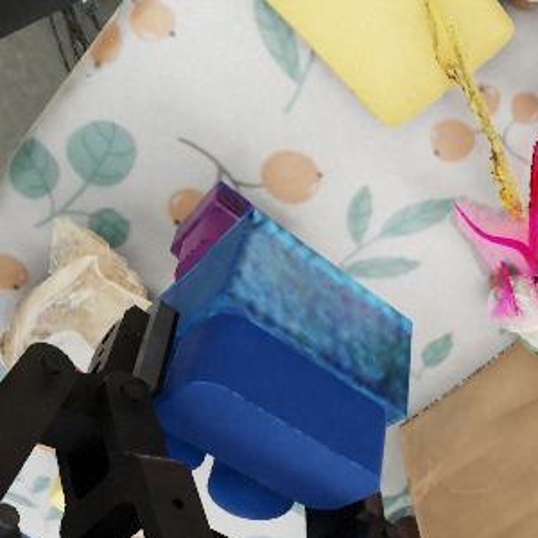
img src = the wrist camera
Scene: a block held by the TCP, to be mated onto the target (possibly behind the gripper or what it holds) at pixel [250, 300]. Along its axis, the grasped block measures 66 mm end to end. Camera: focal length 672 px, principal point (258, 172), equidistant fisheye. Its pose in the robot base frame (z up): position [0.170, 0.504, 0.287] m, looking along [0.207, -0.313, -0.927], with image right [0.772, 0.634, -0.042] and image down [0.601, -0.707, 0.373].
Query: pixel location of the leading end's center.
(273, 318)

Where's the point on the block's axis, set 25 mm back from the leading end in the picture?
(257, 379)

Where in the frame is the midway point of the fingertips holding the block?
(247, 391)

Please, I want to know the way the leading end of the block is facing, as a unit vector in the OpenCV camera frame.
[0.20, -0.55, 0.81]

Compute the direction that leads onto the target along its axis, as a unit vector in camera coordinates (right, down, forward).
[0.04, -0.37, 0.93]

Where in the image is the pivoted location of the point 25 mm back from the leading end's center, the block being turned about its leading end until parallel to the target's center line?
(271, 367)

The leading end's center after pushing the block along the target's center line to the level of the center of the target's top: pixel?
(275, 264)

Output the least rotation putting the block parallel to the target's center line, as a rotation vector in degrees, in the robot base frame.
[-15, 0, 0]

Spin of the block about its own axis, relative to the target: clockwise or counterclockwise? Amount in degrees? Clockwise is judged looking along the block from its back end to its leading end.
1° counterclockwise

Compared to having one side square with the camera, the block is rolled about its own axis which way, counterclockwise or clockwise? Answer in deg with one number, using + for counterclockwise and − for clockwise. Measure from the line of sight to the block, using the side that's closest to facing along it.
-28

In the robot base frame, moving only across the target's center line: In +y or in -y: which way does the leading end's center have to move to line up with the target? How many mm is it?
18 mm -y

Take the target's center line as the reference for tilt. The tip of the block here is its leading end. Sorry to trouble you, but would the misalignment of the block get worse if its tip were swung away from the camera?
No

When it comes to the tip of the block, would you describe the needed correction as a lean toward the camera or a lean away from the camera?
Away

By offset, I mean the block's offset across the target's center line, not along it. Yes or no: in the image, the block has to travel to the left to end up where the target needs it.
Yes

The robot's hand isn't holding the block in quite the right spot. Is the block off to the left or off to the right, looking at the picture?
It's off to the right.

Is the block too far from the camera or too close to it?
Too close to the camera, by 16 mm.

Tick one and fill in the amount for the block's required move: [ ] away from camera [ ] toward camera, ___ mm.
Away from camera, 16 mm

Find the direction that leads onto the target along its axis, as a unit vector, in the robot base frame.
[0.00, 0.00, -1.00]

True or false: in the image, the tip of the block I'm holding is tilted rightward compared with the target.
True

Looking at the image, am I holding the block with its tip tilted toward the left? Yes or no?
No
